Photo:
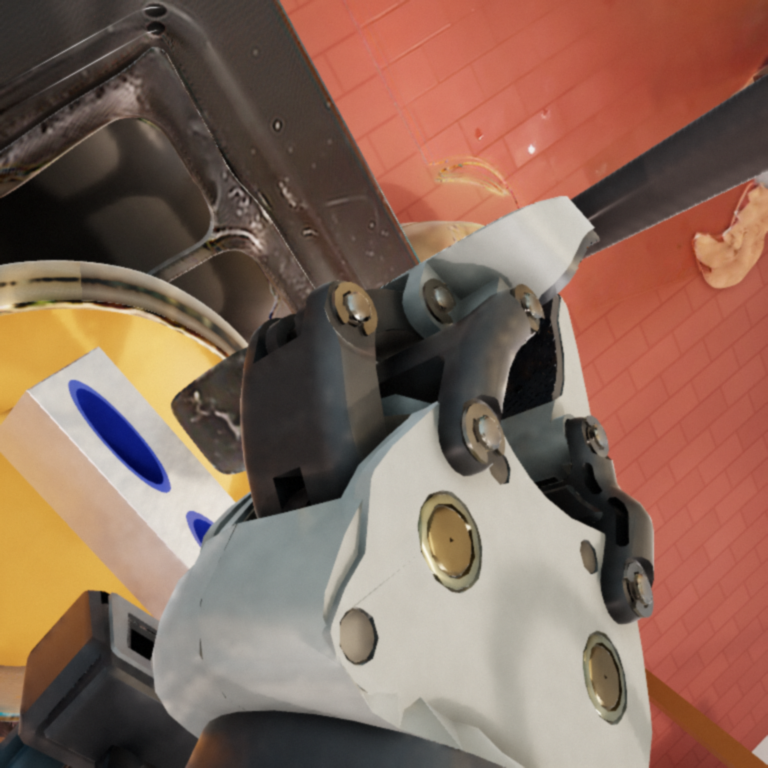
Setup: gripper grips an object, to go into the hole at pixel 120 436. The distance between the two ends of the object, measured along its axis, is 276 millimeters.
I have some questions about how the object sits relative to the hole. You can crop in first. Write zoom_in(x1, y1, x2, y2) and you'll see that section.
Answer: zoom_in(10, 300, 310, 600)
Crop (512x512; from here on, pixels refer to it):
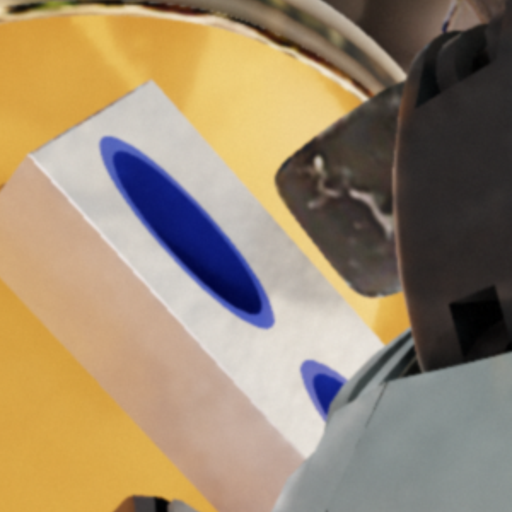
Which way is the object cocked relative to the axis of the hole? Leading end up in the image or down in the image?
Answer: down
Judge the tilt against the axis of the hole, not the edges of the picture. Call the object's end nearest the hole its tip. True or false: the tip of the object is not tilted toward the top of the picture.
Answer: True
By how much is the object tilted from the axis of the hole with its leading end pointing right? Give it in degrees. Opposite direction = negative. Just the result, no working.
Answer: -9
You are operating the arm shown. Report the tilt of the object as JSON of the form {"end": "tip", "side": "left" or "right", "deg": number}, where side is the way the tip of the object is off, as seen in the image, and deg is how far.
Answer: {"end": "tip", "side": "left", "deg": 9}
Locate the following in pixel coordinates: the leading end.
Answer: (313, 242)
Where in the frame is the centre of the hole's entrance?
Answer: (188, 233)
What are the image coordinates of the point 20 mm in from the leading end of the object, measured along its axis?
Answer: (368, 212)
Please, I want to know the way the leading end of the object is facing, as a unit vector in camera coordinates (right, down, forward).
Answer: [-0.74, 0.37, 0.56]
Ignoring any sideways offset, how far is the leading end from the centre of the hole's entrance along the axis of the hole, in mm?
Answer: 4.7 mm
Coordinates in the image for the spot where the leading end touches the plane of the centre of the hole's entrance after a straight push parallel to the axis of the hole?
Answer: (304, 249)
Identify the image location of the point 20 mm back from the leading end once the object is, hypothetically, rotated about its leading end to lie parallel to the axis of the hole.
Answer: (355, 211)
